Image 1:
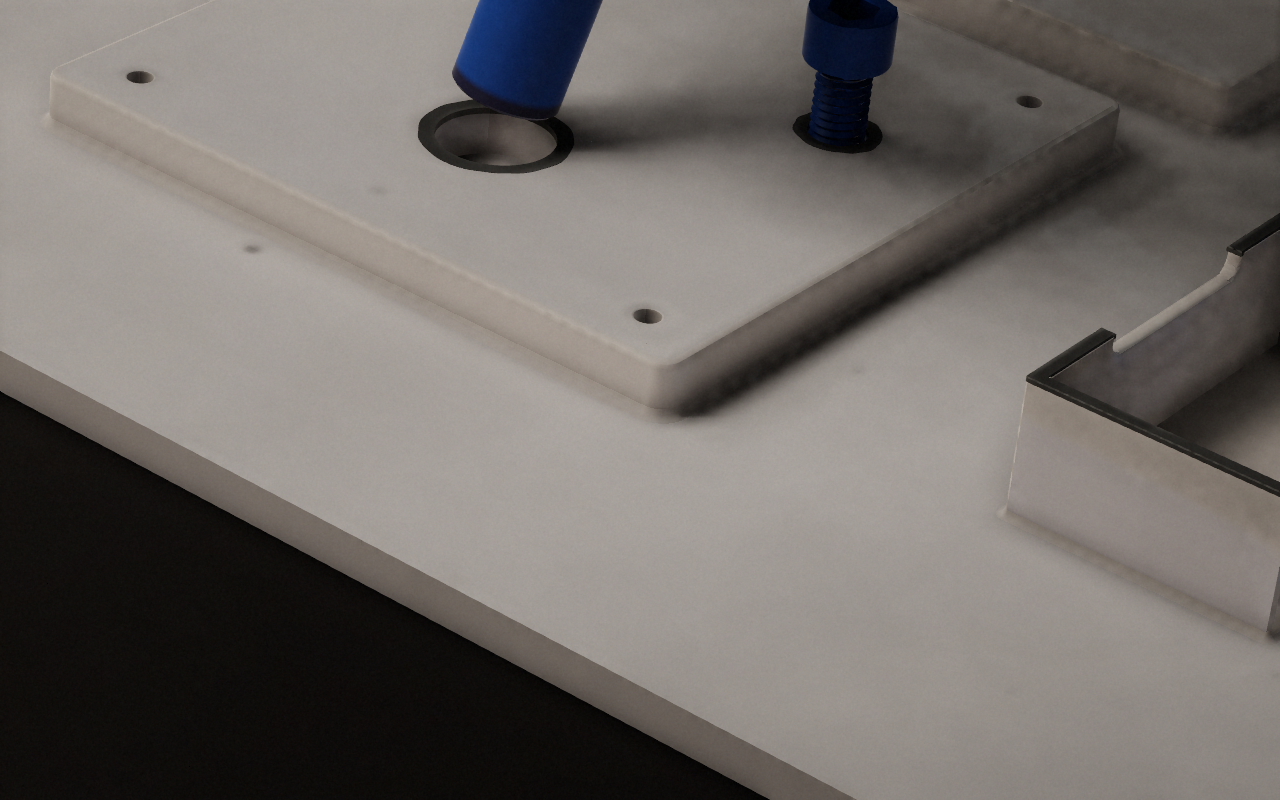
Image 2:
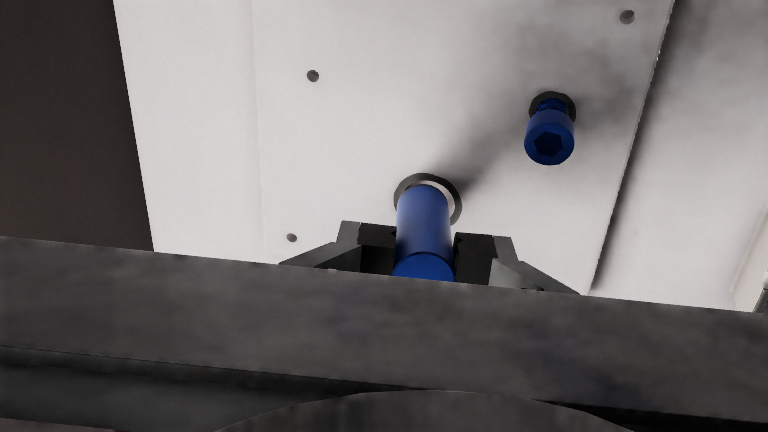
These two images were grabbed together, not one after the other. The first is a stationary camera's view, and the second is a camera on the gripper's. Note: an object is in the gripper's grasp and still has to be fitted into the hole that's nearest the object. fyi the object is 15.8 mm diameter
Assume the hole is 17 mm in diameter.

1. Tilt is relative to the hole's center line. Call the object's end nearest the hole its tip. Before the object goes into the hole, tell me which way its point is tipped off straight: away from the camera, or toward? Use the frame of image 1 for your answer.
Toward

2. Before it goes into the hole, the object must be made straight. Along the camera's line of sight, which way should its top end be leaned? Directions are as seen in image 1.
Toward the camera
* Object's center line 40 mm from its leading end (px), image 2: (423, 265)

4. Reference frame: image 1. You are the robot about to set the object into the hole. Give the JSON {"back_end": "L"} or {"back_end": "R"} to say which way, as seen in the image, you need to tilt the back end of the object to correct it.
{"back_end": "L"}

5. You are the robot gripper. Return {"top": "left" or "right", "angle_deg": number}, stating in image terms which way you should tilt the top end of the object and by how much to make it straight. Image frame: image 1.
{"top": "left", "angle_deg": 15}
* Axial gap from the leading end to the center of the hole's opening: 6 mm
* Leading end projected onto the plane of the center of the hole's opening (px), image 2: (425, 197)
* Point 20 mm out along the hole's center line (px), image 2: (415, 241)
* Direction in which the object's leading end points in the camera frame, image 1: [-0.35, 0.84, 0.41]
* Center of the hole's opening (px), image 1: (495, 136)
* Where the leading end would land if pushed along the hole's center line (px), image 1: (501, 129)

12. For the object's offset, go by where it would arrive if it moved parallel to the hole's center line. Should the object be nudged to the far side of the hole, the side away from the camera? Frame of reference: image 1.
No

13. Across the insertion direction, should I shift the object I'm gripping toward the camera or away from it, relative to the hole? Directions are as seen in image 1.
I should shift it toward the camera.
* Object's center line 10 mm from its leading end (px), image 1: (529, 30)
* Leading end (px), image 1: (504, 93)
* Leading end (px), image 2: (422, 207)

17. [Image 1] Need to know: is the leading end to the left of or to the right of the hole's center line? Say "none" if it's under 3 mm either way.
none
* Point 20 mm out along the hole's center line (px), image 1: (507, 6)
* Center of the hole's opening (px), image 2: (427, 203)
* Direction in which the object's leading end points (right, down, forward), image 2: [0.04, -0.38, 0.92]

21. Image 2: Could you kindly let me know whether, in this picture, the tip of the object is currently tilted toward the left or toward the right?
The tip is tilted toward the left.

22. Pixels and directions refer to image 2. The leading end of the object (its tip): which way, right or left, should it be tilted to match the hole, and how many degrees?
Right, 7°
